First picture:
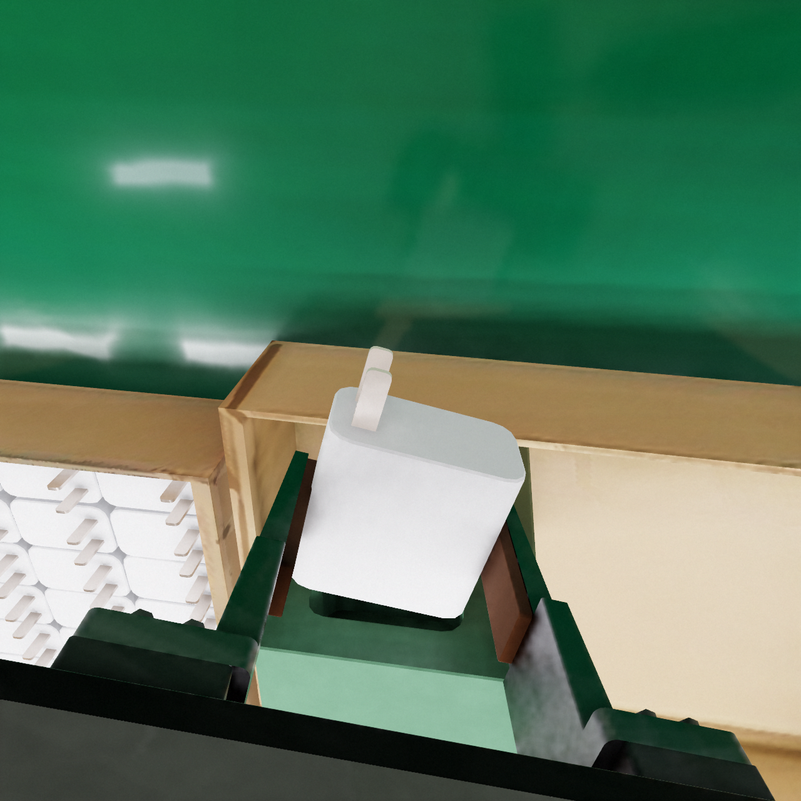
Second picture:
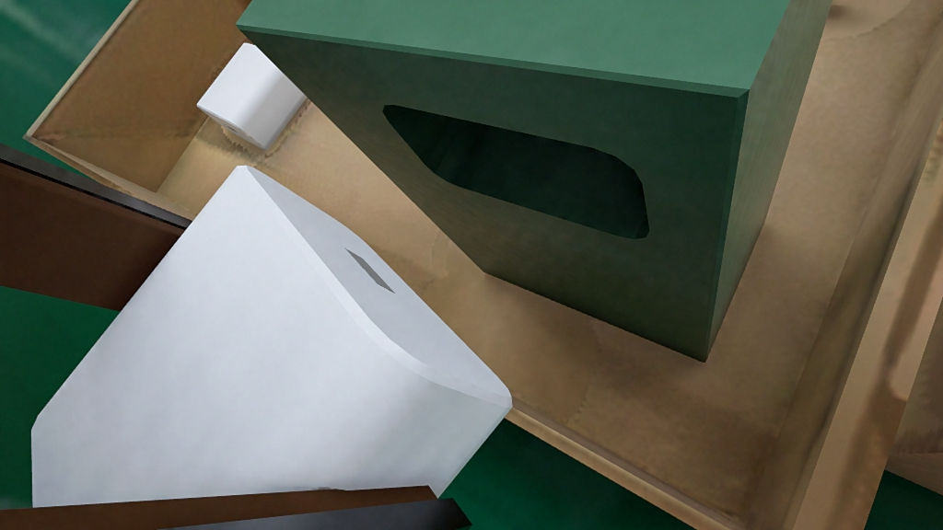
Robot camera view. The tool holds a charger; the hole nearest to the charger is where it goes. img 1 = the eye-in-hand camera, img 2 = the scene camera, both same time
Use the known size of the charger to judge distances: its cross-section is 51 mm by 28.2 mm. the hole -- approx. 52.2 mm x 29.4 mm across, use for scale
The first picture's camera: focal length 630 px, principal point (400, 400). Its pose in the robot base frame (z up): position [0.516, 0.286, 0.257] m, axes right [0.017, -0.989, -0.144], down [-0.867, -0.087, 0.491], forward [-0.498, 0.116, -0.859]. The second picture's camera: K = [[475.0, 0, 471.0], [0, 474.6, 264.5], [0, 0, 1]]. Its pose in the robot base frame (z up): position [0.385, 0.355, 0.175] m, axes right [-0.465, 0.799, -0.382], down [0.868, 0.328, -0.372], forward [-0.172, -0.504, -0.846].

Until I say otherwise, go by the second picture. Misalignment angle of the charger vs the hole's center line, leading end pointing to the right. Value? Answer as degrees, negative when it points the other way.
10

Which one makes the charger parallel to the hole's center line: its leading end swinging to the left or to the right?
Left

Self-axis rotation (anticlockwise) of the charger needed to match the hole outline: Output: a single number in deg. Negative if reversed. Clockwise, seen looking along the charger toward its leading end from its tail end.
-7

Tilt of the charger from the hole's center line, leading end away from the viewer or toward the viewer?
Toward

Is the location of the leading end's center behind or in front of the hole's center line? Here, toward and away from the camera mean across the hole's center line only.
In front
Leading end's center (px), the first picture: (378, 569)
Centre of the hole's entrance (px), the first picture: (388, 589)
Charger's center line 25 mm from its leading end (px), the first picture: (402, 504)
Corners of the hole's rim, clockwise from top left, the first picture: (325, 551), (466, 567), (462, 634), (303, 613)
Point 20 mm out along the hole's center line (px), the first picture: (389, 546)
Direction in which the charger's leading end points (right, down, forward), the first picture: [-0.28, 0.84, 0.46]
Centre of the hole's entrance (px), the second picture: (509, 172)
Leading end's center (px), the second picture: (369, 270)
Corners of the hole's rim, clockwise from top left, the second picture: (369, 99), (638, 157), (652, 246), (438, 180)
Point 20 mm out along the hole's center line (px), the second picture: (459, 264)
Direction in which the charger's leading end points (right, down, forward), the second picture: [0.63, -0.78, -0.01]
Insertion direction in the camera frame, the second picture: [0.46, -0.87, 0.17]
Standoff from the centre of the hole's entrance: 30 mm
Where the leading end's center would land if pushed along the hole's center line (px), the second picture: (467, 100)
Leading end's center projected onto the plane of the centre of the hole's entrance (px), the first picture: (378, 638)

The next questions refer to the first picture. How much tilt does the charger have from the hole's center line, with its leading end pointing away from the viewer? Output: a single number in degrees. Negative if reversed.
-1
